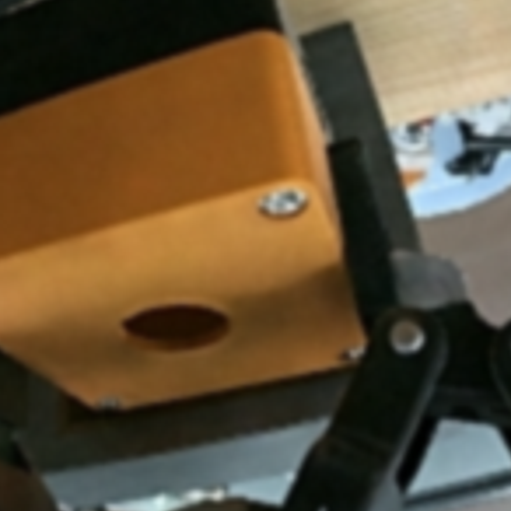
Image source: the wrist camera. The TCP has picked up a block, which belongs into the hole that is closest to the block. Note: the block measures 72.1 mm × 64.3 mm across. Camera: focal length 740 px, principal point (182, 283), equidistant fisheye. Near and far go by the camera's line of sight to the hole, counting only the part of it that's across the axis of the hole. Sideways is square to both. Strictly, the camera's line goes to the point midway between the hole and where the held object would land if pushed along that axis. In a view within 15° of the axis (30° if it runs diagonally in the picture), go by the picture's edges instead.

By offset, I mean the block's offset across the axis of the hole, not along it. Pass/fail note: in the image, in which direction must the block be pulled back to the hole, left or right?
Left

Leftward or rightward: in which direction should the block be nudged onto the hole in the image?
Leftward

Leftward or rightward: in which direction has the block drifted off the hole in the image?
Rightward

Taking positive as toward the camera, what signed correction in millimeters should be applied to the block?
-7.8 mm

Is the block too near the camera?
Yes

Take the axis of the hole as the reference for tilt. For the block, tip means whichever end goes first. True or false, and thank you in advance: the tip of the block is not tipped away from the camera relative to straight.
False

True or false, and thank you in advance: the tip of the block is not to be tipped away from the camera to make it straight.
True
